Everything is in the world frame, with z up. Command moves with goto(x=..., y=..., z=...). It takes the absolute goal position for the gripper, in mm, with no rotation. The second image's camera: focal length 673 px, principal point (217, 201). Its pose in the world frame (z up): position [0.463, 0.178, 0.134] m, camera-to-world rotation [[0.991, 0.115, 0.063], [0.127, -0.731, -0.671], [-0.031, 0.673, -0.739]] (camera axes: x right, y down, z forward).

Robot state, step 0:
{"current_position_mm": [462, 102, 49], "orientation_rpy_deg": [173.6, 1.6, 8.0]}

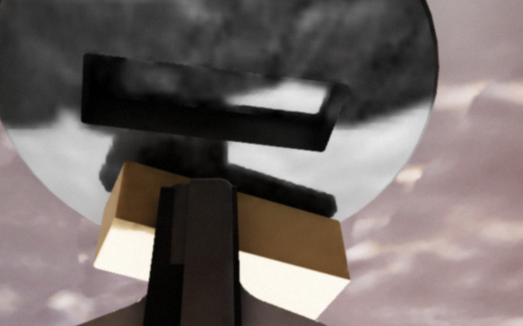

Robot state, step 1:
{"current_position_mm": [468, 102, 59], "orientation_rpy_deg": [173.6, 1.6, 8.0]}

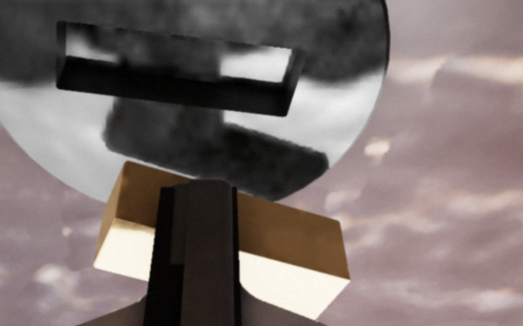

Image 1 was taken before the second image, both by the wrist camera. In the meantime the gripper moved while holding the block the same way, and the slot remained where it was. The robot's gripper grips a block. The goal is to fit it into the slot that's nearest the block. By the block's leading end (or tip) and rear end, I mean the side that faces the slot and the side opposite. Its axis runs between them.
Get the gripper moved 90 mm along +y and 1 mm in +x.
goto(x=469, y=192, z=59)

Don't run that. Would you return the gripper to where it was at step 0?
goto(x=462, y=102, z=49)
